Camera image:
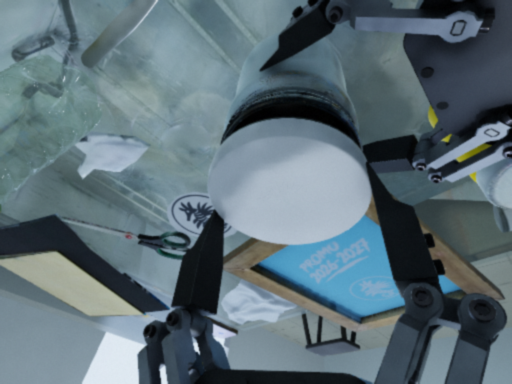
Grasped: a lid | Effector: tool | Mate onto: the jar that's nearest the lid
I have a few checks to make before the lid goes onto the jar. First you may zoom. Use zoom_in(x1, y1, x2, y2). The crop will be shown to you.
zoom_in(230, 30, 480, 280)
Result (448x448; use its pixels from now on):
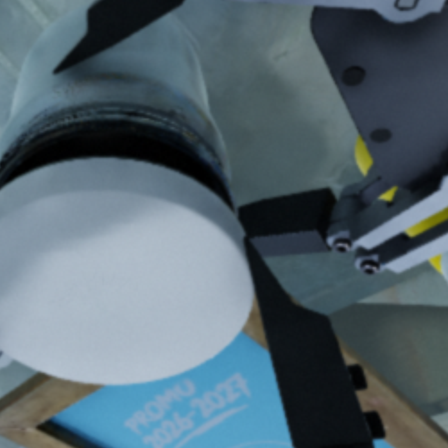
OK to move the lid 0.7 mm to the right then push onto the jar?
Not yet. Tilt the lid's rear end 3° toward the viewer, pivoting on its leading end. Then make that move, and guide it straight on.
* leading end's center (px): [102, 278]
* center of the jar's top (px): [104, 246]
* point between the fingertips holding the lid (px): [97, 267]
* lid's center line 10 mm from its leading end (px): [100, 301]
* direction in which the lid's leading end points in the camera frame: [0.12, -0.73, 0.68]
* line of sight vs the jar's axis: 38°
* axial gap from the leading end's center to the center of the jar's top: 16.1 mm
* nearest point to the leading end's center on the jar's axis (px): [104, 278]
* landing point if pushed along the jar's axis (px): [103, 246]
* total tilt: 4°
